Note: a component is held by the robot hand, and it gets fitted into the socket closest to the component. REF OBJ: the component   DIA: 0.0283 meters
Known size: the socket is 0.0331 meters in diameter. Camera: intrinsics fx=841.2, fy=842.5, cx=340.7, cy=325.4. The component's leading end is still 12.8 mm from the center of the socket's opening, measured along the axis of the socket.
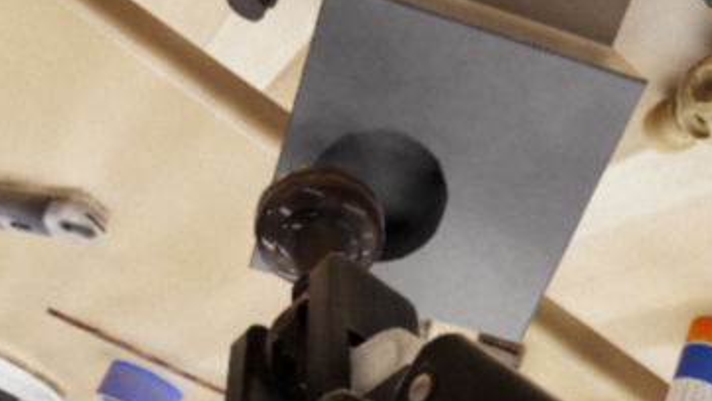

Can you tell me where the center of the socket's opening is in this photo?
(376, 198)
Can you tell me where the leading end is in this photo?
(318, 218)
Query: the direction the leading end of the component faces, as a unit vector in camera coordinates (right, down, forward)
[-0.04, -0.65, 0.76]
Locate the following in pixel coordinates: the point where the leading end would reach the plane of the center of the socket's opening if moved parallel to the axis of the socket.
(321, 196)
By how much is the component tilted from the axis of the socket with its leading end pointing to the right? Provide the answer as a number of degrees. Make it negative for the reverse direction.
-4
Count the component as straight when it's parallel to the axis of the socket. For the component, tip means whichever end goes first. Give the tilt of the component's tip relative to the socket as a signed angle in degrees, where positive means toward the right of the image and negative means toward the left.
-4°
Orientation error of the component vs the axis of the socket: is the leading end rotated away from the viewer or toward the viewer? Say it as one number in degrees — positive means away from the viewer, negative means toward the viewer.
-10
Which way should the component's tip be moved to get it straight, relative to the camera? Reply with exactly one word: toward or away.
away
